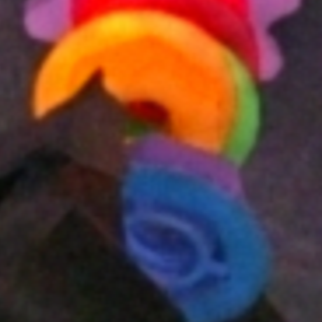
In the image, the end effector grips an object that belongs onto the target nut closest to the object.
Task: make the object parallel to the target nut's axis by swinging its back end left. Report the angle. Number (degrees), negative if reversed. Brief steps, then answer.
Leading end at (169,198)
10 mm back along its center line: (158,242)
If it were straight, that would be at (174,232)
The difference has a component of 17.5 px left
At about 6.63 px/mm, that's 17.5 / 6.63 = 2.6 mm
Its back end leans asin(2.6 / 10) = 15° that way, so its leading end points right
Answer: -15

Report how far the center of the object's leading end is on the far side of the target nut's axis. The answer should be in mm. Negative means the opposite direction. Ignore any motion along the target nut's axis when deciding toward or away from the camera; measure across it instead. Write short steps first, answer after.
Leading end at (169,198), target nut at (140,137)
Gap along the axis ≈ 9.4 mm
Pushed straight on, it lands at (165,168)
Its miss has a component of 34.2 px away from the camera
Scale that way ≈ 5.37 px/mm
Offset = 34.2 / 5.37 = 6.4 mm
Answer: 6.4

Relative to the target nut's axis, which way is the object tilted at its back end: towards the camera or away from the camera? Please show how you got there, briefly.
Leading end at (169,198)
10 mm back along its center line: (158,242)
If it were straight, that would be at (174,232)
The difference has a component of 9.2 px away from the camera
At about 5.58 px/mm, that's 9.2 / 5.58 = 1.6 mm
Its back end leans asin(1.6 / 10) = 9° that way, so its leading end points towards the camera
Answer: Away
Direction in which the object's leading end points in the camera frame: [0.18, -0.62, 0.76]
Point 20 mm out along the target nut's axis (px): (148,201)
